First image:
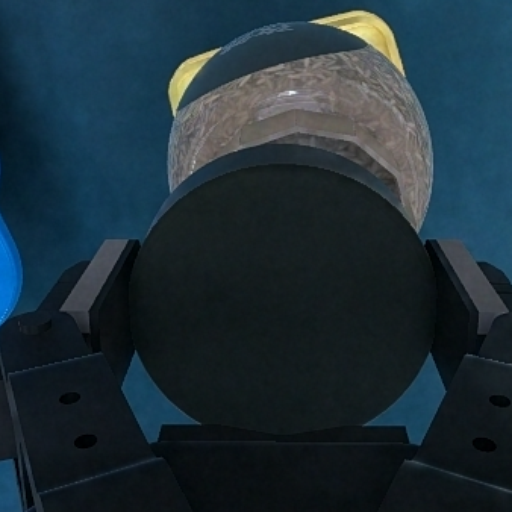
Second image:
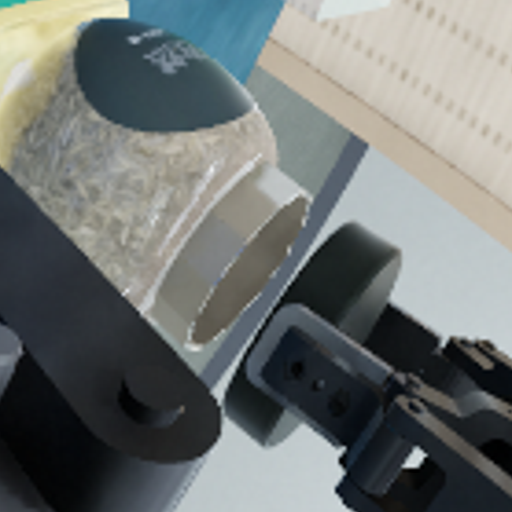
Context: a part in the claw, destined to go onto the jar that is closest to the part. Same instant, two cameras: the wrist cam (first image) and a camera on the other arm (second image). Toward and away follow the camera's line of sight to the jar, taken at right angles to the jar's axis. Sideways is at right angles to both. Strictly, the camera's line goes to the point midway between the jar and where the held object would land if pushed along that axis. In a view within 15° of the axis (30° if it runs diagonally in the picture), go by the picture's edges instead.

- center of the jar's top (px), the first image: (304, 232)
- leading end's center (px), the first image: (281, 276)
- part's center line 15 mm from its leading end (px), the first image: (282, 306)
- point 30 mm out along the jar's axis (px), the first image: (309, 293)
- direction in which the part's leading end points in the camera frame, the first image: [0.02, -0.30, 0.95]
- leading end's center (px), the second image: (291, 318)
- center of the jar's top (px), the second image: (251, 272)
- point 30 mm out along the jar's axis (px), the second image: (318, 332)
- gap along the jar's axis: 21.0 mm
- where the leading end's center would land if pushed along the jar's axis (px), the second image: (243, 276)
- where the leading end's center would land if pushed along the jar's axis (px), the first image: (281, 235)

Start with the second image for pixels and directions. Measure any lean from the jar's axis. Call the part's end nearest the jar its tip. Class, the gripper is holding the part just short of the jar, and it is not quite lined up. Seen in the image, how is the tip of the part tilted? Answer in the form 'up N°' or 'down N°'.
down 4.5°

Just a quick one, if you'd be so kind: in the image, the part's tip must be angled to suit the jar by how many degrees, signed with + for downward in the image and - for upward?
-4.5°

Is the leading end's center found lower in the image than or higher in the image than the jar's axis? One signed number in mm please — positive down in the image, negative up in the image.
2.3

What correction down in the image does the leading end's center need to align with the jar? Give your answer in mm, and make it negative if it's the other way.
-2.3

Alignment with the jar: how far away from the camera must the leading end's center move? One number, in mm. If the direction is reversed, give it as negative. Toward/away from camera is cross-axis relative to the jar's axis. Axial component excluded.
5.6

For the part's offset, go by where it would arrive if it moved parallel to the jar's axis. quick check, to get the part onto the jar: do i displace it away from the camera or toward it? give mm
away from the camera, 5.6 mm
